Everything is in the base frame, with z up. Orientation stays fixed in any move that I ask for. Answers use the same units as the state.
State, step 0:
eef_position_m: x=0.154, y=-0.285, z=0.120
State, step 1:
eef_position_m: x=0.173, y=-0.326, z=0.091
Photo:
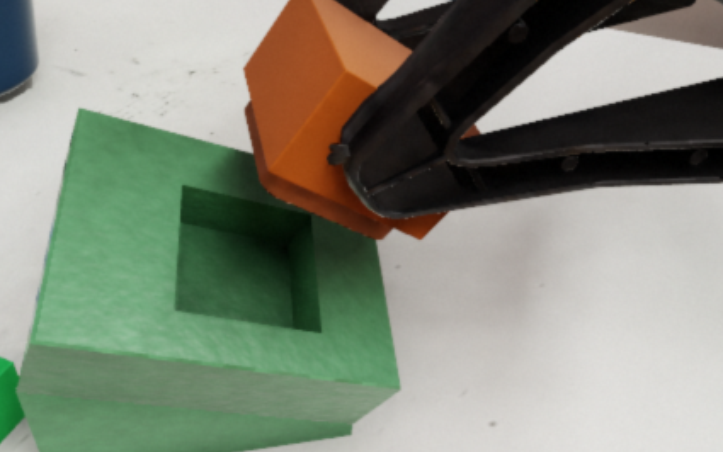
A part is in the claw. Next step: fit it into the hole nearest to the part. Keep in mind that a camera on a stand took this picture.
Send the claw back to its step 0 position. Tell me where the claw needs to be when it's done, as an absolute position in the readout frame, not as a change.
x=0.154, y=-0.285, z=0.120
